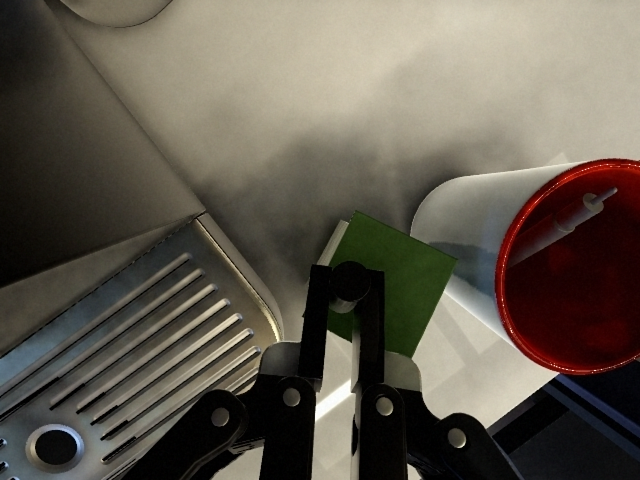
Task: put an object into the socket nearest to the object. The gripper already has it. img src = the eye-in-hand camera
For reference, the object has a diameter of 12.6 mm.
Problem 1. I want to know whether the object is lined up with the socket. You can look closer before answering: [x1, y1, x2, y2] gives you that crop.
[310, 230, 410, 330]
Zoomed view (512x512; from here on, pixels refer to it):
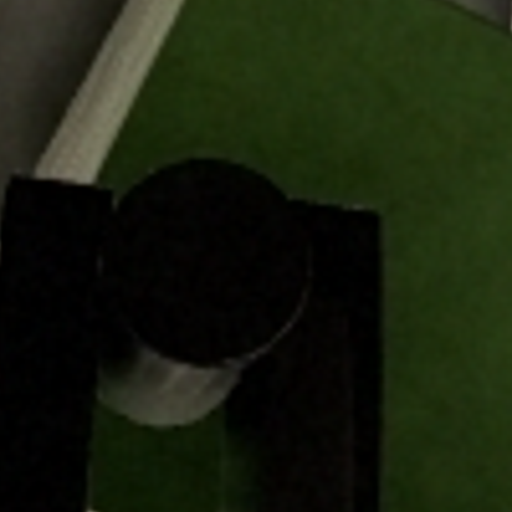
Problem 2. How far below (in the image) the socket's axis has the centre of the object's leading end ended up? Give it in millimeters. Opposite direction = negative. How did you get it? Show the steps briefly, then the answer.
Leading end at (162, 347), socket at (161, 342)
Gap along the axis ≈ 1.6 mm
Pushed straight in, it lands at (162, 346)
Its miss has a component of 4.0 px toward the bottom of the picture
Scale that way ≈ 12.44 px/mm
Offset = 4.0 / 12.44 = 0.3 mm
So: 0.3
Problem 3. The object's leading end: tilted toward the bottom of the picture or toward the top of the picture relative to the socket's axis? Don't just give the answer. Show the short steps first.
Leading end at (162, 347)
30 mm back along its center line: (191, 290)
If it were straight, that would be at (162, 365)
The difference has a component of 74.8 px toward the top of the picture
At about 15.51 px/mm, that's 74.8 / 15.51 = 4.8 mm
Its back end leans asin(4.8 / 30) = 9° that way, so its leading end points toward the bottom of the picture
So: down
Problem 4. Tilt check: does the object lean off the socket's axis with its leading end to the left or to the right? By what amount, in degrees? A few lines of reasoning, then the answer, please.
Leading end at (162, 347)
30 mm back along its center line: (191, 290)
If it were straight, that would be at (162, 365)
The difference has a component of 30.1 px to the right
At about 15.39 px/mm, that's 30.1 / 15.39 = 2.0 mm
Its back end leans asin(2.0 / 30) = 4° that way, so its leading end points to the left
So: 4° left
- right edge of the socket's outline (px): (246, 342)
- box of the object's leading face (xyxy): [84, 269, 239, 426]
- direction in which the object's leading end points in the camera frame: [-0.01, 0.27, 0.96]
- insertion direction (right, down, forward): [0.06, 0.11, 0.99]
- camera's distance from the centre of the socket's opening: 15.8 cm
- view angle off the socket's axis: 2°
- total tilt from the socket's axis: 10°
